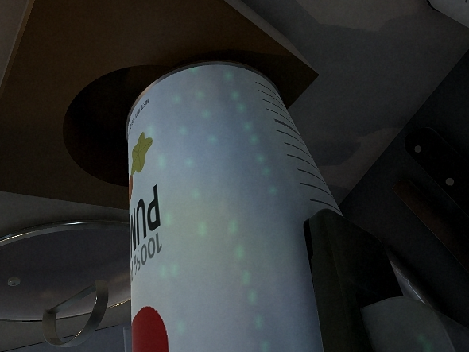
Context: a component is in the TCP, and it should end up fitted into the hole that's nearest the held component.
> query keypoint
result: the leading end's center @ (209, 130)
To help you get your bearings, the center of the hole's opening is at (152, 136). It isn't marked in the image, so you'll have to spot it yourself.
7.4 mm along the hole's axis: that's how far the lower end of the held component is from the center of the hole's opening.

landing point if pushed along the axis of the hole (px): (205, 120)
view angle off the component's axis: 44°
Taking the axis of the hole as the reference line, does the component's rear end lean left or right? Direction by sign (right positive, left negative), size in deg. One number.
-5
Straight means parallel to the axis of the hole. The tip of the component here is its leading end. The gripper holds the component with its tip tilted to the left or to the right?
The tip is tilted to the right.
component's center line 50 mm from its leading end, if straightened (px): (242, 214)
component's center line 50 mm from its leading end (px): (232, 217)
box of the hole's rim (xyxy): [62, 64, 227, 187]
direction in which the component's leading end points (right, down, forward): [-0.24, -0.75, 0.62]
